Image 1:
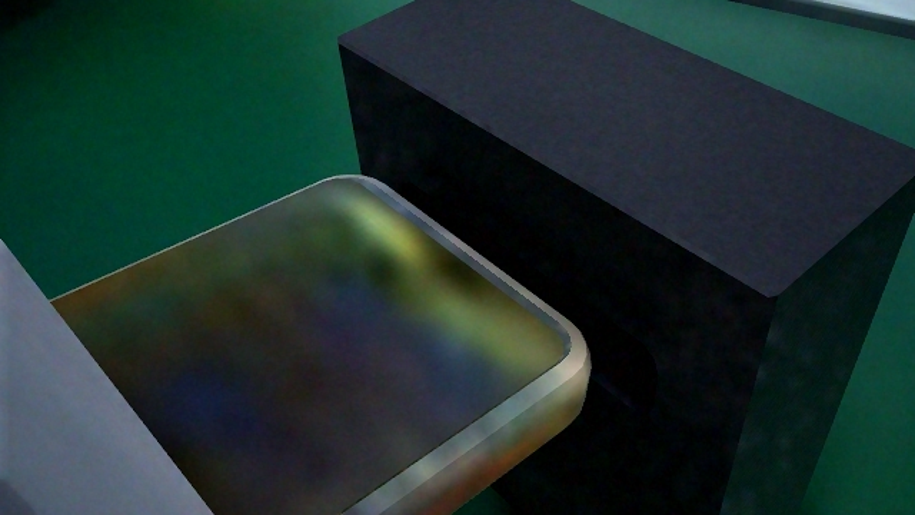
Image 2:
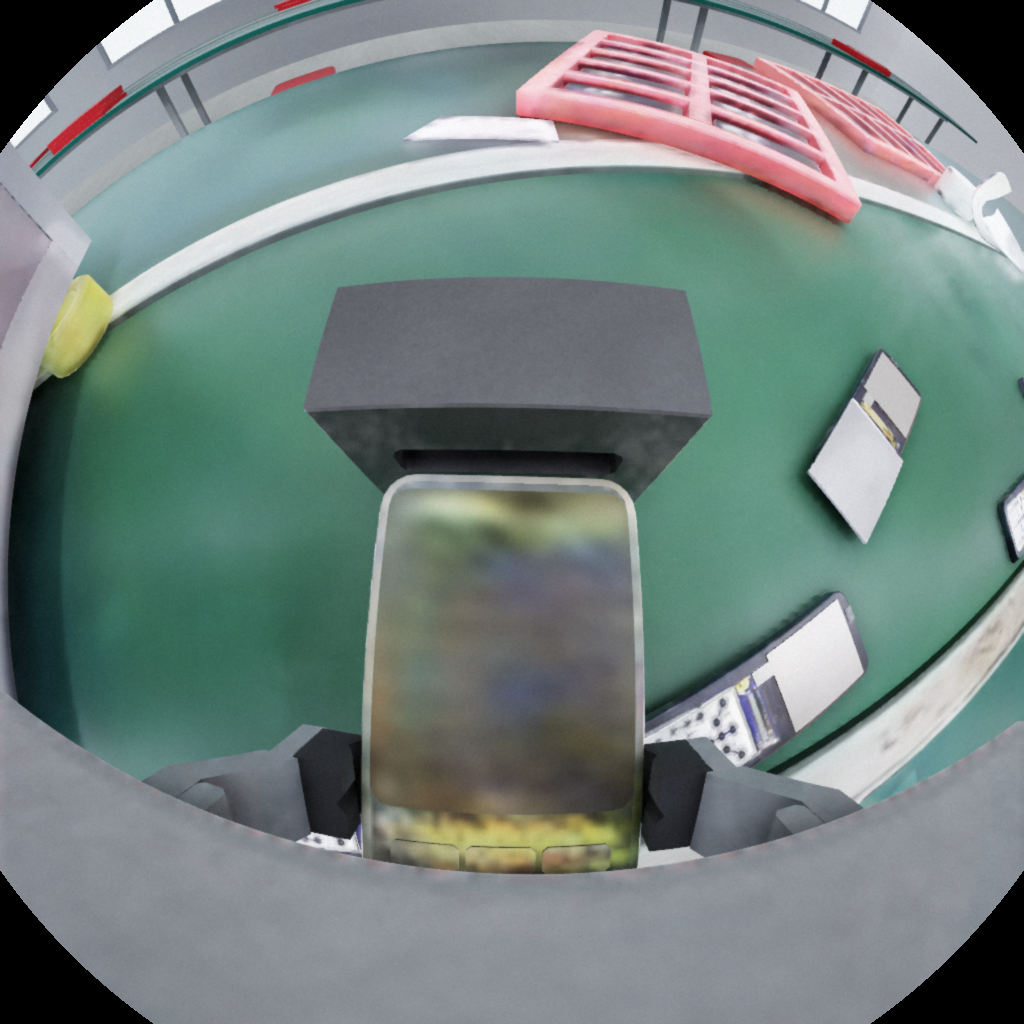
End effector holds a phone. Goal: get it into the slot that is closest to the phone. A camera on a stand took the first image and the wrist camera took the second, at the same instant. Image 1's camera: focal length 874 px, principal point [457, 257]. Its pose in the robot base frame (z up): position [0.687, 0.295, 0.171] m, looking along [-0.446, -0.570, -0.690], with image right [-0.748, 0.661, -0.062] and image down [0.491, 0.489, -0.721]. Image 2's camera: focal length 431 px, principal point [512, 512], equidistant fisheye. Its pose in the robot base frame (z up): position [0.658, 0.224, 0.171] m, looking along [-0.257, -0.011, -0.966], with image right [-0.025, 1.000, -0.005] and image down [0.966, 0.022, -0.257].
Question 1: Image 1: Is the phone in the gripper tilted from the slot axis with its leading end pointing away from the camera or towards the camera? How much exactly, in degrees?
5° away
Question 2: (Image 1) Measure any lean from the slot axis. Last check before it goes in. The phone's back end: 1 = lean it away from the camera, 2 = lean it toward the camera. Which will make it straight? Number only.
1
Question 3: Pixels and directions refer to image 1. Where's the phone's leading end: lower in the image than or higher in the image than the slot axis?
higher
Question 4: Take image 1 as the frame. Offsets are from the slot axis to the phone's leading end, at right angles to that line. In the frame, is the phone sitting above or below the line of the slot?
Above
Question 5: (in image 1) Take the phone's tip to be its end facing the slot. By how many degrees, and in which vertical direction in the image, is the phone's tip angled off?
4° down
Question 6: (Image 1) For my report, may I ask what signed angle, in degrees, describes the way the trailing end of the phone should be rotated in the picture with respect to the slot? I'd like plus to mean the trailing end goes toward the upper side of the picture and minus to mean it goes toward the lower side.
-4°
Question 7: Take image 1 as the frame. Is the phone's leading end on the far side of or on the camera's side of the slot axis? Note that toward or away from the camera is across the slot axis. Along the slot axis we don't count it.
camera's side
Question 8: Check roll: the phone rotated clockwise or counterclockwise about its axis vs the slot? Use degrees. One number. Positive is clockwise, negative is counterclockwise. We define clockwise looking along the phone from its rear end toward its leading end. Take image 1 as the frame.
+2
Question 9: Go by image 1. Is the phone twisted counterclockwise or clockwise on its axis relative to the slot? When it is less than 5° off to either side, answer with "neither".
neither
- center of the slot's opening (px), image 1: [514, 289]
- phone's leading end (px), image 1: [471, 271]
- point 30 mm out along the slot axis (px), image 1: [372, 389]
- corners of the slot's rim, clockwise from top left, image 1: [398, 174], [660, 355], [650, 423], [408, 239]
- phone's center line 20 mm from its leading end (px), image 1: [366, 330]
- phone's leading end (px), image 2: [508, 482]
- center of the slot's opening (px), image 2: [507, 462]
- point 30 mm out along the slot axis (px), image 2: [504, 578]
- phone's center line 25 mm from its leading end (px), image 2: [506, 591]
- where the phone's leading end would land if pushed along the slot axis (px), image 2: [509, 444]
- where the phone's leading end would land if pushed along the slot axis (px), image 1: [516, 240]
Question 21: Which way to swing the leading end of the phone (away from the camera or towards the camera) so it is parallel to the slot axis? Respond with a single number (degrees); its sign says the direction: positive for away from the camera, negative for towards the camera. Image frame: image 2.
-6
